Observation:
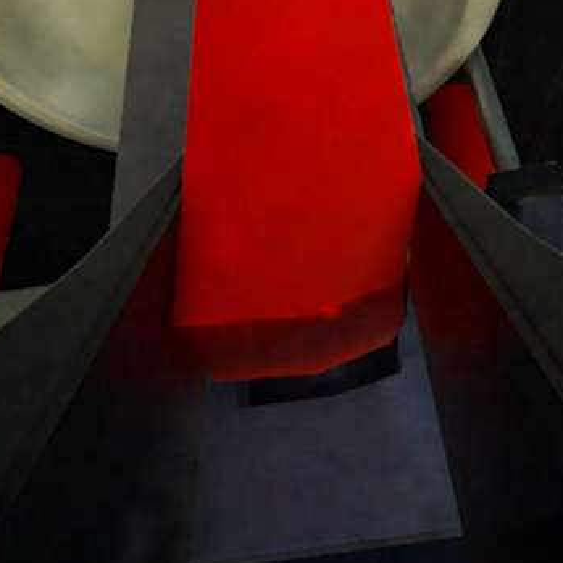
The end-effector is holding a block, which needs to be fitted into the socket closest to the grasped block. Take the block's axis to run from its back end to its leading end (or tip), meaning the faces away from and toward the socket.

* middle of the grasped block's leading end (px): (305, 182)
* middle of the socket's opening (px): (312, 223)
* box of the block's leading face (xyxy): [215, 43, 402, 380]
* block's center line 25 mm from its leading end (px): (297, 101)
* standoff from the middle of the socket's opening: 0.0220 m
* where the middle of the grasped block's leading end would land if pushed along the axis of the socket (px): (311, 232)
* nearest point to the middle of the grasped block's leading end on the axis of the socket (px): (306, 172)
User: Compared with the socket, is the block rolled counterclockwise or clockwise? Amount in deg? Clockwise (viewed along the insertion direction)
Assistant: clockwise, 2°
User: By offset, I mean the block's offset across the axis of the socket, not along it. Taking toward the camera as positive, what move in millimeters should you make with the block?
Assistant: -1.9 mm
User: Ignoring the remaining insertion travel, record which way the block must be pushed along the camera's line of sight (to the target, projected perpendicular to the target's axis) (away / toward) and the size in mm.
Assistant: Away, 1.9 mm
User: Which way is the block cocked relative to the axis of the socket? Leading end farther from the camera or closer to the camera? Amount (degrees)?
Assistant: 0°
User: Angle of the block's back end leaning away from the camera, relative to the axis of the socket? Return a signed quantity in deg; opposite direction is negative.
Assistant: 0
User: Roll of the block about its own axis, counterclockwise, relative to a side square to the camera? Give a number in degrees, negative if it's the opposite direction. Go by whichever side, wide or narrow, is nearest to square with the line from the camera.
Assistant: -2
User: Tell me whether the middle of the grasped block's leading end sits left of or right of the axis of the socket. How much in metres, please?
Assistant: left, 0.0003 m
